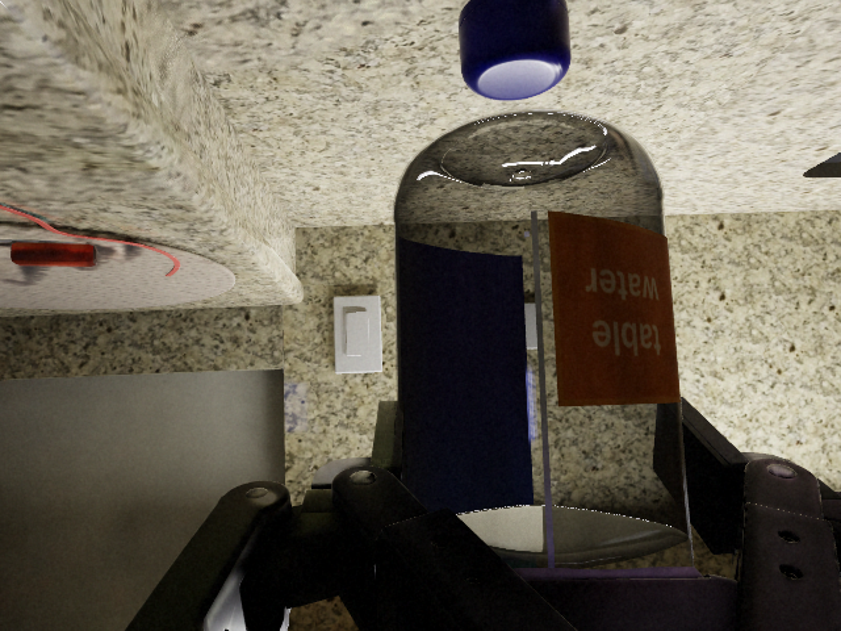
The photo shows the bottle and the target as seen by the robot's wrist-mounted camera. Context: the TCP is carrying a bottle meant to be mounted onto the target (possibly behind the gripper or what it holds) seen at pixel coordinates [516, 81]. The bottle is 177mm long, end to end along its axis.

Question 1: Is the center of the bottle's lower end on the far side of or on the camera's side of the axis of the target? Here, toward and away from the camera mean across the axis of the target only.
camera's side

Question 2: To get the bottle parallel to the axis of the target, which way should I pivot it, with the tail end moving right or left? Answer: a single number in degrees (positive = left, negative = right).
-1
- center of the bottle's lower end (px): (521, 153)
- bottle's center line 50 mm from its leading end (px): (529, 338)
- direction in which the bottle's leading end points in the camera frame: [-0.02, -0.99, 0.14]
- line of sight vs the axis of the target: 62°
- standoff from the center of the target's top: 2.28 cm
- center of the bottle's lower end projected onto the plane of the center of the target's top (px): (515, 73)
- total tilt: 1°
